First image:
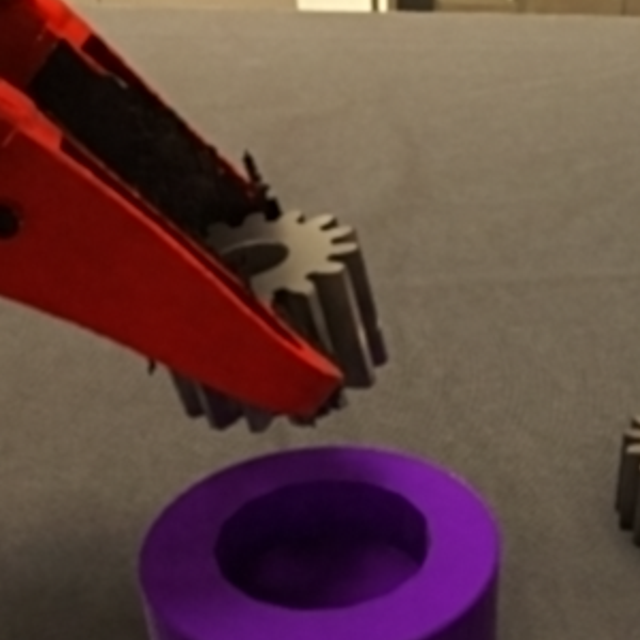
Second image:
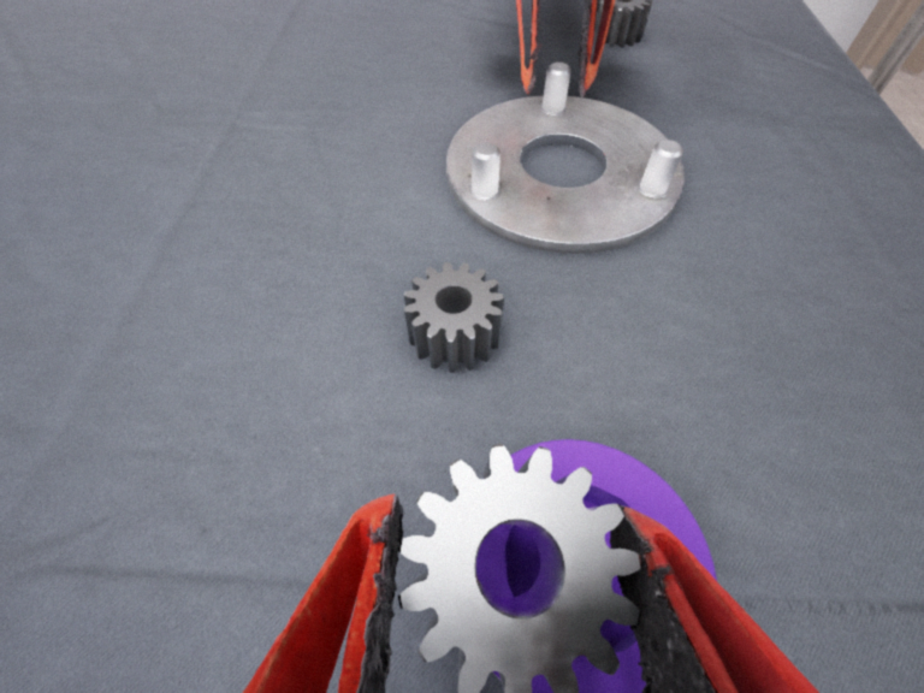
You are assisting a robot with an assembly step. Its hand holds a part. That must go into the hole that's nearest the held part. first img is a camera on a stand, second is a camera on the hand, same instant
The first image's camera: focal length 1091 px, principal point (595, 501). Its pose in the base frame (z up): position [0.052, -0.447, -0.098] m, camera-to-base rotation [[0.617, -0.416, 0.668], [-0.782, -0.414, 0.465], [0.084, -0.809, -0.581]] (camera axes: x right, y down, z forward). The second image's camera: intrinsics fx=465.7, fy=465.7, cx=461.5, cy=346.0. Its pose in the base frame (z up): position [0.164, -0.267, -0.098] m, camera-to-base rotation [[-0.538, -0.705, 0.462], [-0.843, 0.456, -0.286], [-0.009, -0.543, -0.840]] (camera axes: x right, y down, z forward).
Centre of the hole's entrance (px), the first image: (324, 539)
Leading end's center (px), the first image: (284, 372)
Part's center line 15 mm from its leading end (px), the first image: (263, 308)
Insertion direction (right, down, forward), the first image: [-0.08, 0.81, 0.58]
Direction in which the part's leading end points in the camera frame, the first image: [0.09, 0.77, 0.64]
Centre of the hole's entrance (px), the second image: (583, 561)
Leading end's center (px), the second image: (506, 559)
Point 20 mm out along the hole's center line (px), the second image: (601, 548)
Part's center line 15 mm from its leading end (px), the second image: (513, 563)
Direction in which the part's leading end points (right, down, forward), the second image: [0.00, 0.38, 0.93]
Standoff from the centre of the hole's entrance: 26.3 mm
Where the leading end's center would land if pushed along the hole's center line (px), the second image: (499, 575)
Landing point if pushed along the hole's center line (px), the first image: (294, 478)

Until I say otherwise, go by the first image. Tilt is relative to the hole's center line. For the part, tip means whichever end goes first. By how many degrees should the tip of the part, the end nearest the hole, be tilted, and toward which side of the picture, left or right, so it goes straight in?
11° to the left

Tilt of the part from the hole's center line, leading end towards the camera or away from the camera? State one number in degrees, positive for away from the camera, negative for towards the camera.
+1

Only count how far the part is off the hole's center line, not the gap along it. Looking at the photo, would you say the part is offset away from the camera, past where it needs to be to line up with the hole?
Yes

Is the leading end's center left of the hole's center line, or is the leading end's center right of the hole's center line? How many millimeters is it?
5.1 mm left

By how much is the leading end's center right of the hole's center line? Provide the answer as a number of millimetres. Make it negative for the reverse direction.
-5.1

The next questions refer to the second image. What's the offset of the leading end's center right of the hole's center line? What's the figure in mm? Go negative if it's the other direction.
-23.1

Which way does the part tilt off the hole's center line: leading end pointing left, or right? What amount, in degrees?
0°
